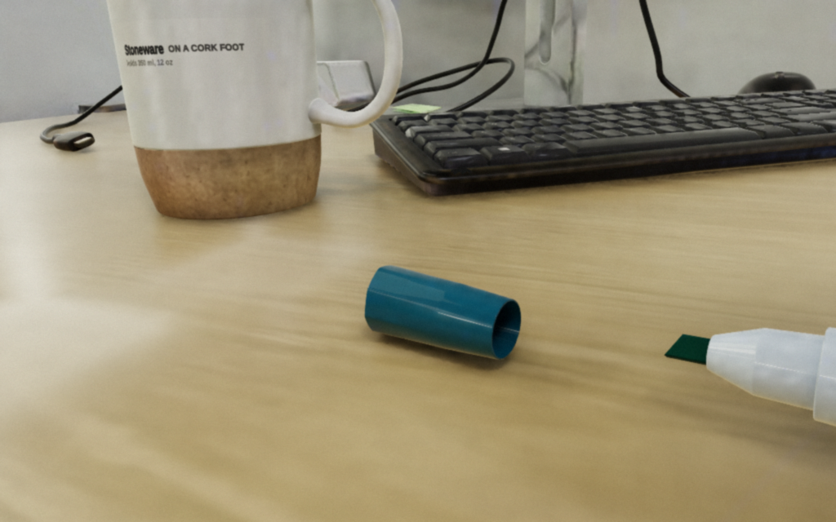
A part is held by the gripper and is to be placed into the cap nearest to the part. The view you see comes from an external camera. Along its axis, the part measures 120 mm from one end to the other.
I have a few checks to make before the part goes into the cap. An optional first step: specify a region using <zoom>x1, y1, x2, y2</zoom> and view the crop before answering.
<zoom>290, 42, 770, 522</zoom>
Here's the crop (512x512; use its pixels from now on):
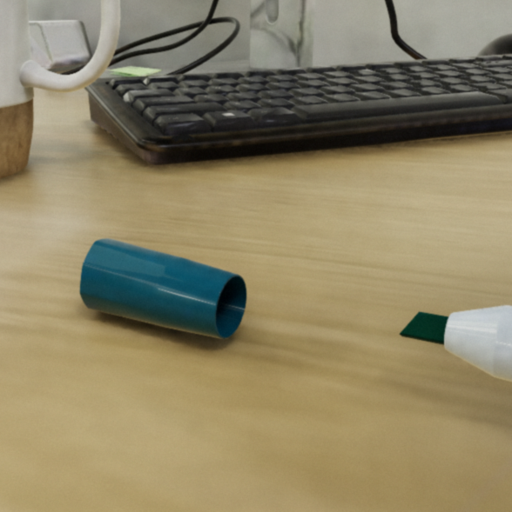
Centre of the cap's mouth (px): [231, 306]
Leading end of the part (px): [402, 327]
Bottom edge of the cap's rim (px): [224, 337]
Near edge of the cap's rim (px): [217, 303]
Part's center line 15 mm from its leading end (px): [496, 346]
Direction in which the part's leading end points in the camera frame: [-0.79, -0.11, 0.60]
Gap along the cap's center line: 33.8 mm
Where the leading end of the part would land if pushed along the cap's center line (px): [233, 287]
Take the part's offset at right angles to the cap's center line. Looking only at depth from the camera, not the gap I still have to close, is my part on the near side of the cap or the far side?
It's on the near side.
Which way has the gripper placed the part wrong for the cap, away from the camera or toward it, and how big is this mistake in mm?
Toward the camera, 1.1 mm.
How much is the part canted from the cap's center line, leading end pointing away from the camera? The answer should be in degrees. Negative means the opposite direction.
+2
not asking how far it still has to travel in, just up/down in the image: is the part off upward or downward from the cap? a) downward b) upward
b
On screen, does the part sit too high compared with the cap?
Yes
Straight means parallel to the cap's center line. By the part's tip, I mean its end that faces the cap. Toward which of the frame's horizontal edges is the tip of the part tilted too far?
Toward the bottom edge
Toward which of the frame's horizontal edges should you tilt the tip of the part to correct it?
Toward the top edge
